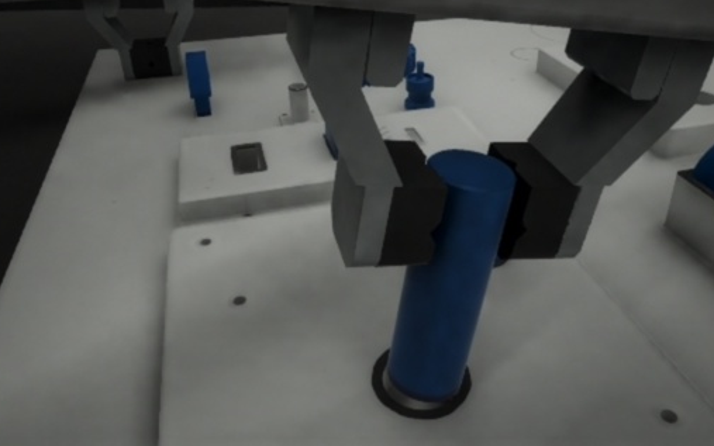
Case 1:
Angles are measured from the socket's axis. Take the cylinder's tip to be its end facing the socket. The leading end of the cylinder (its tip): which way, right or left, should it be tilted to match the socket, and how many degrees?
Right, 8.6°

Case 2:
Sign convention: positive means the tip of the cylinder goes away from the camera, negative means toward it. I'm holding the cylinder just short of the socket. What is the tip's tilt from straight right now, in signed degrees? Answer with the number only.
-3.1

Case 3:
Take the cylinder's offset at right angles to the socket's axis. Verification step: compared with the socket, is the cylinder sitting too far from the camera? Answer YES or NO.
NO

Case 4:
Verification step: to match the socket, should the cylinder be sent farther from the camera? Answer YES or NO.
YES
